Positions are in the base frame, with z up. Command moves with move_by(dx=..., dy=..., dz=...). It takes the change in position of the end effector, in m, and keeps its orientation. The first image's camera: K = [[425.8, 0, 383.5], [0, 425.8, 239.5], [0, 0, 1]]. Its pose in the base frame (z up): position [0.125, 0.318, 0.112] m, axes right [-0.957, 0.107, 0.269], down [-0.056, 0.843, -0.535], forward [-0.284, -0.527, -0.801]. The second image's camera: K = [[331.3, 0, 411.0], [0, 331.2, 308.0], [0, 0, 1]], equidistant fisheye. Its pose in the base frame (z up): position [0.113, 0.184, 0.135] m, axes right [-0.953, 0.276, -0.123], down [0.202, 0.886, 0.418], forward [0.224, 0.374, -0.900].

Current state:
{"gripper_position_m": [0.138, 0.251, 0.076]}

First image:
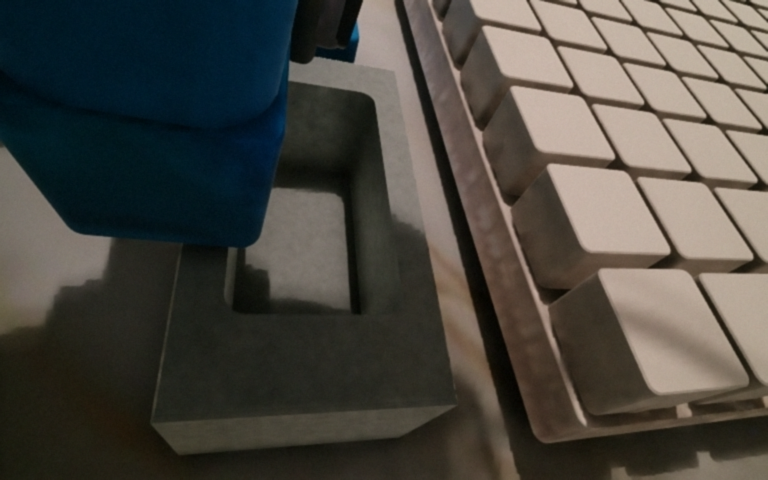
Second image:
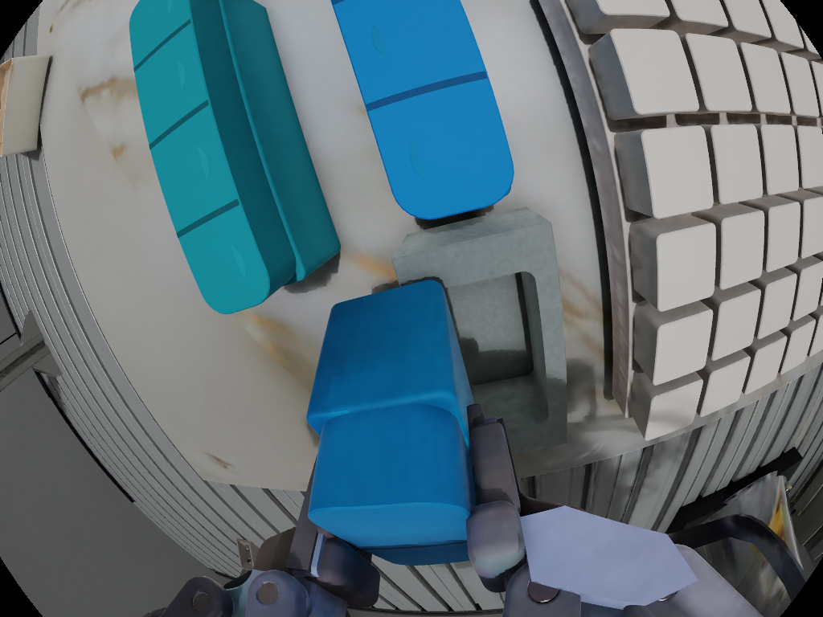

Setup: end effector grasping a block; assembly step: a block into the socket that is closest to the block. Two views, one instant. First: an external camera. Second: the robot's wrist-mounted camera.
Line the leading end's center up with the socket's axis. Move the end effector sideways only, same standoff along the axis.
move_by(dx=-0.027, dy=0.011, dz=0.000)
